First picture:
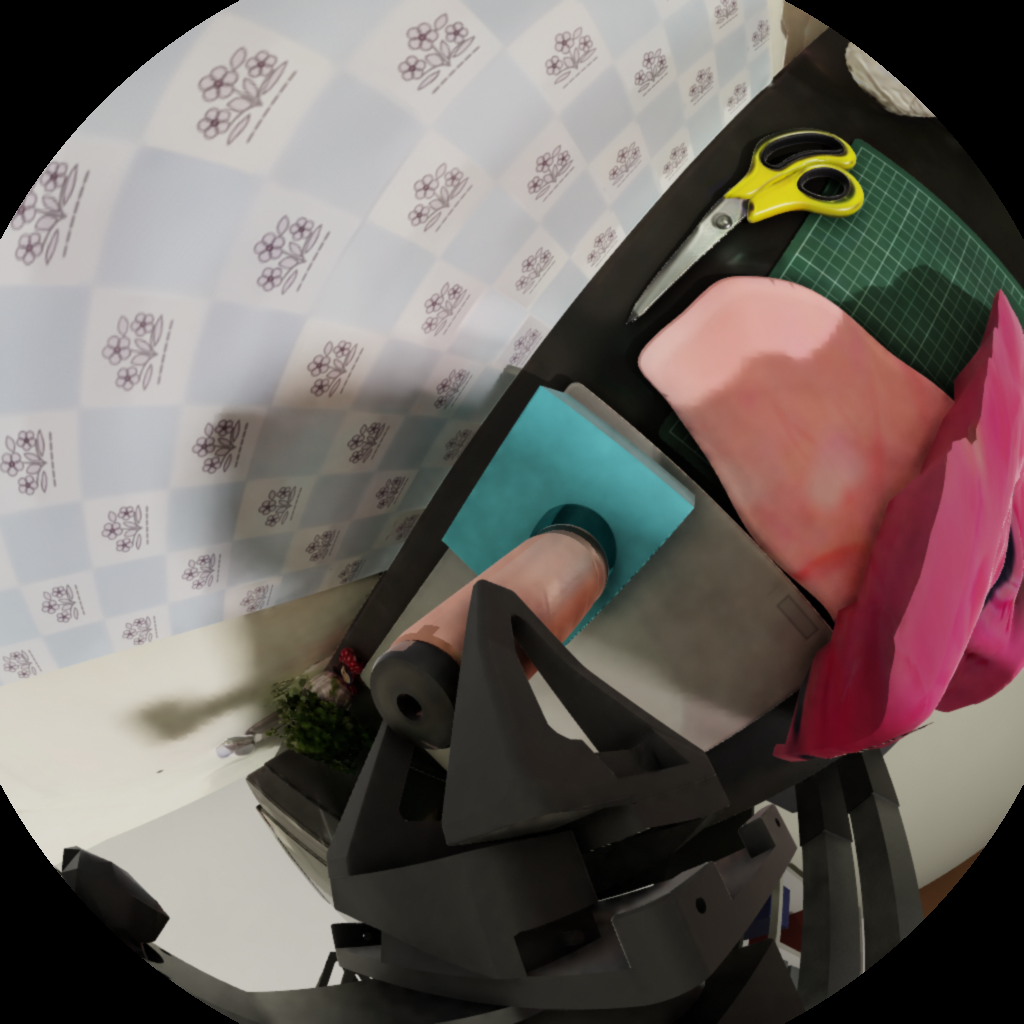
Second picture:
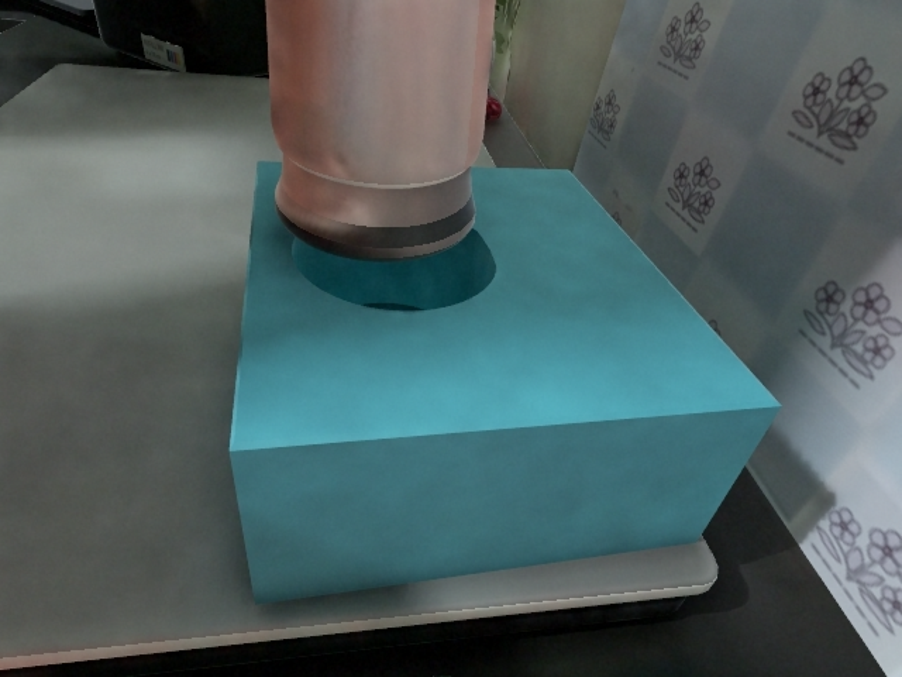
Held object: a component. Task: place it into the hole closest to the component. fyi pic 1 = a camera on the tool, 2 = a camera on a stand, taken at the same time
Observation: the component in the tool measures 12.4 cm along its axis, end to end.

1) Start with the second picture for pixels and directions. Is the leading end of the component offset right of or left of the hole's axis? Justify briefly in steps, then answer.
Leading end at [377, 211], hole at [396, 250]
Gap along the axis ≈ 6.5 mm
Pushed straight in, it lands at [376, 235]
Its miss has a component of 21.0 px left
Scale that way ≈ 4.2 px/mm
Offset = 21.0 / 4.2 = 5.0 mm
=> Left

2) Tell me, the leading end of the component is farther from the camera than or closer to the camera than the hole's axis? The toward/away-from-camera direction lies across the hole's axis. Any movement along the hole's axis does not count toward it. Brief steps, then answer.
The second picture: leading end at [377, 211], hole at [396, 250]
The first picture: leading end at [564, 568], hole at [571, 550]
Let g be the gap along the axis, d the offset away from the second picture's camera, and s the offset to the right in the second picture
s ≈ -5.0 mm
In the second picture it looks 8.7 mm out along the axis: 0.87 g + 0.49 d + 0.01 s = 8.7
In the first picture it looks 8.3 mm out along the axis: 0.4 g + 0.91 d + 0.02 s = 8.3
Solving: g = 6.5 mm, d = 6.4 mm
=> Farther

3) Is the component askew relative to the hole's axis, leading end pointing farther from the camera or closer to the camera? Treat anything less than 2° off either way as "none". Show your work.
Leading end at [377, 211]
30 mm back along its center line: [381, 77]
If it were straight, that would be at [382, 77]
The difference has a component of 0.4 px closer to the camera
At about 1.32 px/mm, that's 0.4 / 1.32 = 0.3 mm
Its tail end leans asin(0.3 / 30) = 1° that way, so its leading end points farther from the camera
=> none

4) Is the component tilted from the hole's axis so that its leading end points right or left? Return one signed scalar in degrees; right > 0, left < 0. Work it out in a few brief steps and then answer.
Leading end at [377, 211]
30 mm back along its center line: [381, 77]
If it were straight, that would be at [382, 77]
The difference has a component of 1.3 px left
At about 4.91 px/mm, that's 1.3 / 4.91 = 0.3 mm
Its tail end leans asin(0.3 / 30) = 1° that way, so its leading end points right
=> 1
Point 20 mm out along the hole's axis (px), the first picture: [557, 561]
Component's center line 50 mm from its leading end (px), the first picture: [525, 604]
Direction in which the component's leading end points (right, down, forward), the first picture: [0.43, -0.17, 0.88]
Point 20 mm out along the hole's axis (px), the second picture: [401, 168]
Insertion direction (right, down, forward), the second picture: [-0.11, 0.79, 0.61]
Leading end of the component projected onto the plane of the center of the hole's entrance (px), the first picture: [568, 564]
